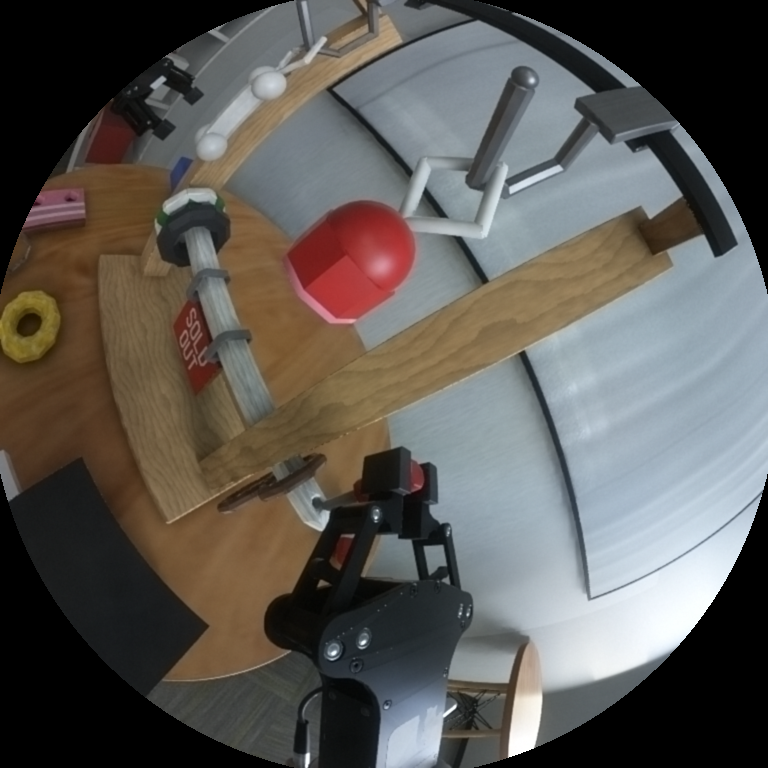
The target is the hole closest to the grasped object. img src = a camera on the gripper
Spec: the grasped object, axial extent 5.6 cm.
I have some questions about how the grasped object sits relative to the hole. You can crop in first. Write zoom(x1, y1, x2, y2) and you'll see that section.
zoom(290, 460, 390, 560)
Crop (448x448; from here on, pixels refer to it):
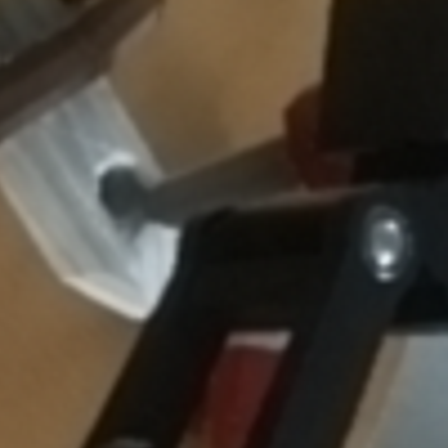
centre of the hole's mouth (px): (127, 190)
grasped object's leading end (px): (148, 213)
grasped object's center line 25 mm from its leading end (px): (310, 155)
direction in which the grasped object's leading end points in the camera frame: [-0.79, 0.49, 0.38]
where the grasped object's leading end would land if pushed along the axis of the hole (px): (122, 218)
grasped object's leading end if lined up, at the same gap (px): (153, 184)
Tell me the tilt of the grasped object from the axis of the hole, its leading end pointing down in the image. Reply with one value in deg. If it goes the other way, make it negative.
5
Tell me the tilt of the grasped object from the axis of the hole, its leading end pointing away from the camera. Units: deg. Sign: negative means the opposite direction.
-1
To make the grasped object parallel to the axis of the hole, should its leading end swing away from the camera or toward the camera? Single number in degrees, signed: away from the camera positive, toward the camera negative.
1
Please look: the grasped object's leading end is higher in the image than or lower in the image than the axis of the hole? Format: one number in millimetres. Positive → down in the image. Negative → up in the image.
3.1
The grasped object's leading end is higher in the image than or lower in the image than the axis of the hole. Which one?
lower
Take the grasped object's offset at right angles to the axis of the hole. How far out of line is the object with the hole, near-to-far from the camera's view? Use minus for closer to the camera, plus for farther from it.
-2.0 mm
